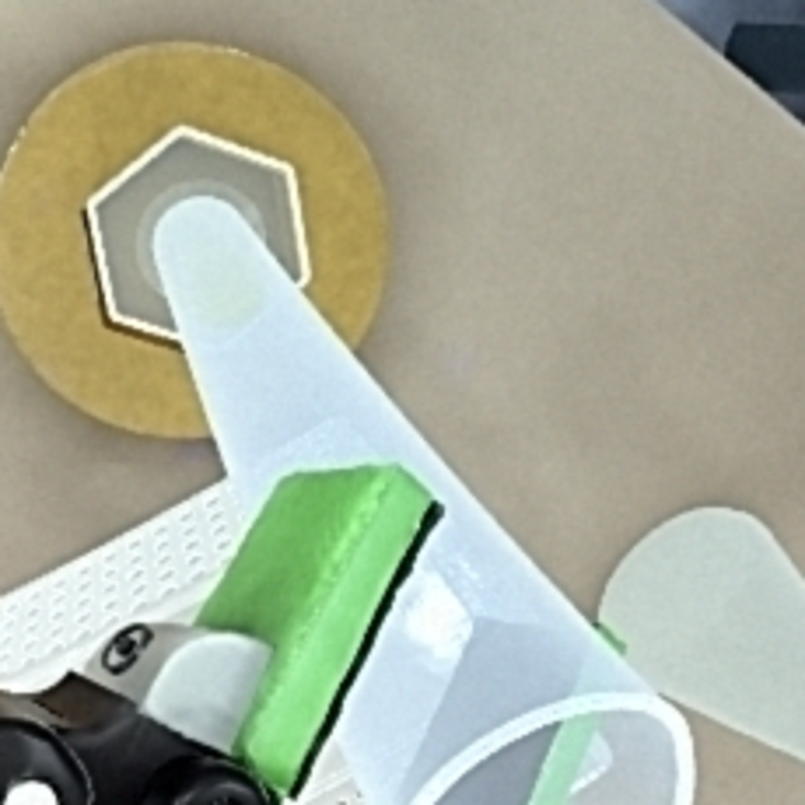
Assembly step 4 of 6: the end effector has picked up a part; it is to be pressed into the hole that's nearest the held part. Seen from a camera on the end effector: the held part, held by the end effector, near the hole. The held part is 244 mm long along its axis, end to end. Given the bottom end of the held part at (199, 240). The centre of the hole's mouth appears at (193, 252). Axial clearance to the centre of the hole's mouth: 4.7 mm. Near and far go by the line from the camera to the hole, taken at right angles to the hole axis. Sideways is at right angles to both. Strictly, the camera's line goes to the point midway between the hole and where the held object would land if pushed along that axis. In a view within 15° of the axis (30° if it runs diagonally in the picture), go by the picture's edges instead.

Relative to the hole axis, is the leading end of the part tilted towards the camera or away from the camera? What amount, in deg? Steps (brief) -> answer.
Leading end at (199, 240)
50 mm back along its center line: (223, 286)
If it were straight, that would be at (222, 284)
The difference has a component of 1.8 px away from the camera
At about 3.44 px/mm, that's 1.8 / 3.44 = 0.5 mm
Its rear end leans asin(0.5 / 50) = 1° that way, so its leading end points towards the camera
=> towards, 1°

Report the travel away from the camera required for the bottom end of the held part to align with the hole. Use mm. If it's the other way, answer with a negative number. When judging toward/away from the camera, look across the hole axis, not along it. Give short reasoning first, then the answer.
Leading end at (199, 240), hole at (193, 252)
Gap along the axis ≈ 4.7 mm
Pushed straight in, it lands at (198, 237)
Its miss has a component of 11.7 px towards the camera
Scale that way ≈ 2.92 px/mm
Offset = 11.7 / 2.92 = 4.0 mm
=> 4.0

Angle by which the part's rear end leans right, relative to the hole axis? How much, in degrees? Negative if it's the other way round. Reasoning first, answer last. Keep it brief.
Leading end at (199, 240)
50 mm back along its center line: (223, 286)
If it were straight, that would be at (222, 284)
The difference has a component of 0.2 px right
At about 3.6 px/mm, that's 0.2 / 3.6 = 0.1 mm
Its rear end leans asin(0.1 / 50) = 0° that way
=> 0

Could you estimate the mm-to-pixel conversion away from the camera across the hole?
2.9
